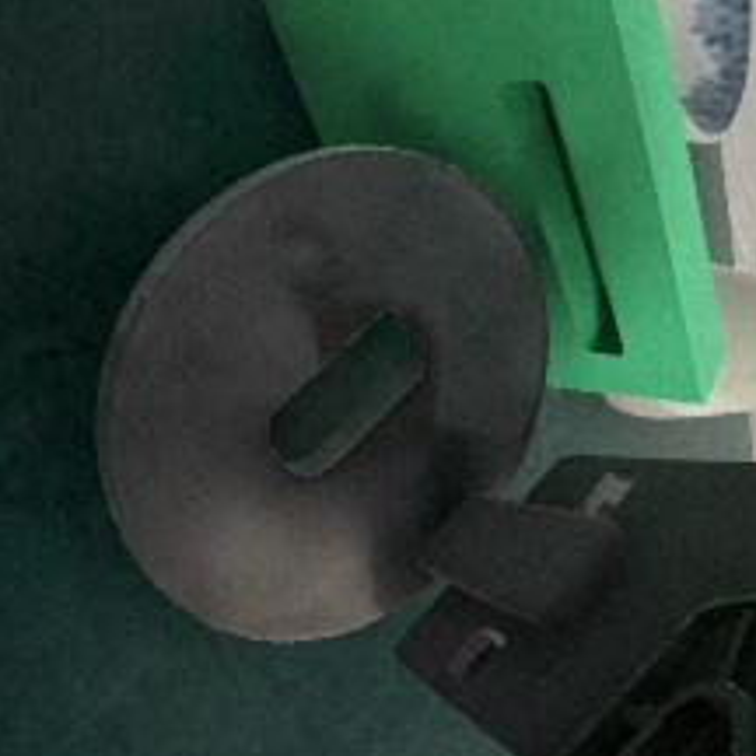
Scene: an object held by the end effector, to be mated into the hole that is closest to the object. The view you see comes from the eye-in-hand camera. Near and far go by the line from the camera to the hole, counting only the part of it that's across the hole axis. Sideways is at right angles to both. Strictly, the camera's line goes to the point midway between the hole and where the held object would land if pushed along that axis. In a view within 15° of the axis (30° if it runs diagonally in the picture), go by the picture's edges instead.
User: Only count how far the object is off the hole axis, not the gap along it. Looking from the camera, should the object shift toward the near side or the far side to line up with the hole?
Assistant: Near side
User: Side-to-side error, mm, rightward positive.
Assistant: -3.8 mm
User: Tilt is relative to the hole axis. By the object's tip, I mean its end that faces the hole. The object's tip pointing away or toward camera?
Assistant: toward
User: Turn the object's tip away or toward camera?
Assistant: away
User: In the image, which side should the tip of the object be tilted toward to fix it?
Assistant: Left
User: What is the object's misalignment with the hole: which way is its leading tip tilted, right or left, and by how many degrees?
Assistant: Right, 9 degrees
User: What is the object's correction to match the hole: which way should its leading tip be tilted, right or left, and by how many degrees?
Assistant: Left, 9 degrees
